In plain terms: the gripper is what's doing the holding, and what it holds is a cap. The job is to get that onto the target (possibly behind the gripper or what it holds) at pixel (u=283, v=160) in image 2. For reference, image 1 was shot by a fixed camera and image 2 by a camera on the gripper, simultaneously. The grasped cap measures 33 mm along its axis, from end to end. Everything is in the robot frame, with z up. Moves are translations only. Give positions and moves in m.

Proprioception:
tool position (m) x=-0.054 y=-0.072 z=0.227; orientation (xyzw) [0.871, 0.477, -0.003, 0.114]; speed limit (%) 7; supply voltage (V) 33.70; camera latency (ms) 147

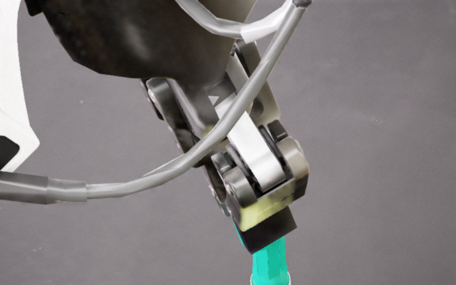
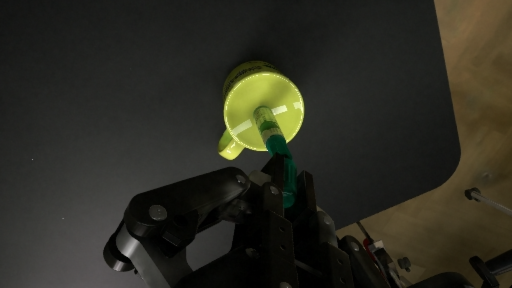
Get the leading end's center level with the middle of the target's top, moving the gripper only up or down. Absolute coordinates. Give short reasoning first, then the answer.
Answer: Now at x=-0.054 y=-0.072 z=0.227
Move by x=0.000 y=0.000 z=-0.005
x: -0.054 + 0.000 = -0.054
y: -0.072 + 0.000 = -0.072
z: 0.227 - 0.005 = 0.222
=> x=-0.054 y=-0.072 z=0.222
